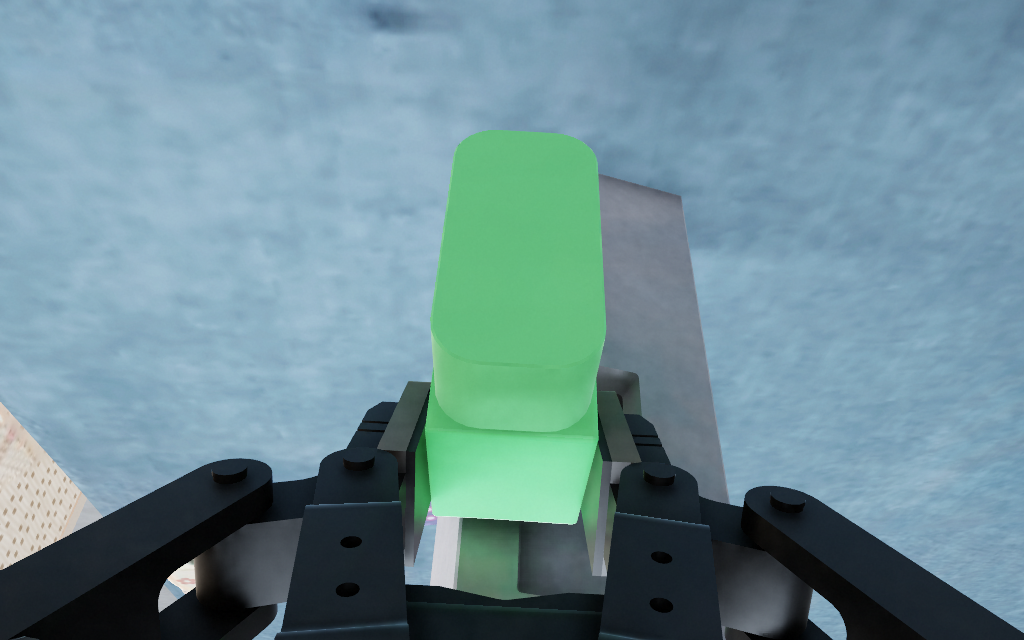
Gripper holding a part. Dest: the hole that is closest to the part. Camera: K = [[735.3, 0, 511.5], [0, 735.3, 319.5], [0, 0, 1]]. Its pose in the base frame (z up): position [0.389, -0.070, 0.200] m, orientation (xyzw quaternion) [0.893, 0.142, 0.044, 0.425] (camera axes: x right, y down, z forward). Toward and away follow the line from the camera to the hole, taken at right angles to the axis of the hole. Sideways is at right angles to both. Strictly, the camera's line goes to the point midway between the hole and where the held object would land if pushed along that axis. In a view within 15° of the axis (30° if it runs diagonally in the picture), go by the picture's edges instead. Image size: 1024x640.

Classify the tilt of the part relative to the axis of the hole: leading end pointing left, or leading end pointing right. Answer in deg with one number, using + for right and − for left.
+12

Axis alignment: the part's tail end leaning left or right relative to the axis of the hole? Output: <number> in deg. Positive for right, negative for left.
-12

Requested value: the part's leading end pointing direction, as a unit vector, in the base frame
[0.24, -0.97, 0.00]

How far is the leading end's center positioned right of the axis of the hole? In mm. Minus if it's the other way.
-24.3

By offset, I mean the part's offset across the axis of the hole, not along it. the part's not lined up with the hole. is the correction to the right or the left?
to the right

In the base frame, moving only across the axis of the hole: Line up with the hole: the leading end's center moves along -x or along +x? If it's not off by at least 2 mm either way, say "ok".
+x

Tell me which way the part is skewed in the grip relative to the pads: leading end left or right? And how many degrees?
1° left

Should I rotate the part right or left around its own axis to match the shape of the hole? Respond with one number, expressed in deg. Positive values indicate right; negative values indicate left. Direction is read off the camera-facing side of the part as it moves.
0

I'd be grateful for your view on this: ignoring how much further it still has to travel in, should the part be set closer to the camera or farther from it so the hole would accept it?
closer

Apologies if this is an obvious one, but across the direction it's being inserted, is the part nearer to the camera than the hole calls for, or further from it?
further

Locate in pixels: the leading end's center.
(511, 398)

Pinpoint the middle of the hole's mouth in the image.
(585, 468)

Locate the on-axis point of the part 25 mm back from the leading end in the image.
(516, 335)

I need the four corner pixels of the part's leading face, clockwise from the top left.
(457, 296), (574, 303), (578, 526), (431, 518)

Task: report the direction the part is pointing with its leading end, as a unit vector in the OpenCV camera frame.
[-0.05, 0.63, 0.77]

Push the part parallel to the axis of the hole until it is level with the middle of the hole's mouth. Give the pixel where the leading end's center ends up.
(505, 408)

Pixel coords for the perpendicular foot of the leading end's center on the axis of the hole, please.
(593, 459)
